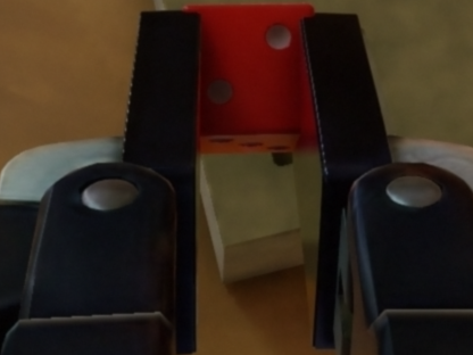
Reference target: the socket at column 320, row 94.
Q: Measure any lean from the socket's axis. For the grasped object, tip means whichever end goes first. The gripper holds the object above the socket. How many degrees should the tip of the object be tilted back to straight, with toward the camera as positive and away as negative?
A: +10°
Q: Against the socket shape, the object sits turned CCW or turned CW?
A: CW
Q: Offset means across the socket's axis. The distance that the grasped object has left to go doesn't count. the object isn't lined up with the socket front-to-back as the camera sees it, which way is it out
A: forward, toward the camera
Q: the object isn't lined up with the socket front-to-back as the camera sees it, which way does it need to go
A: back, away from the camera
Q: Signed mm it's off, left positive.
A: 9.9 mm
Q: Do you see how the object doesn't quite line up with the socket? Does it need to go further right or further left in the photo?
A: It needs to go further right.
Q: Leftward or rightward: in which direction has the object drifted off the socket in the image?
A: Leftward
